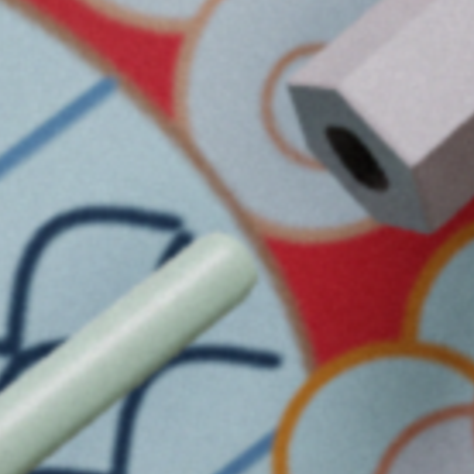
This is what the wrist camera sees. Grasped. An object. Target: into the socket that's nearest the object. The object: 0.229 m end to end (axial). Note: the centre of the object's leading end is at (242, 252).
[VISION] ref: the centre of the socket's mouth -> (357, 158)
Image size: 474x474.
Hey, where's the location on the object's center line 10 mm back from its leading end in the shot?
(153, 323)
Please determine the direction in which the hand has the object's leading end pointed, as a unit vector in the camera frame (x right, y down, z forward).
[0.74, -0.60, 0.32]
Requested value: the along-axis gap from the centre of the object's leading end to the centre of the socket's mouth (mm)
12.9
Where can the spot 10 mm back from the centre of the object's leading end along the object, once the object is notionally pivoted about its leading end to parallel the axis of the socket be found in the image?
(153, 330)
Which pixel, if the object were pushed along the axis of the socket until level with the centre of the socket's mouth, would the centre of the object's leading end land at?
(353, 155)
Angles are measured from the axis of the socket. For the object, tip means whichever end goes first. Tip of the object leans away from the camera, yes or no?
Yes
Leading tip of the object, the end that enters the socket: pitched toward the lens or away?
Away
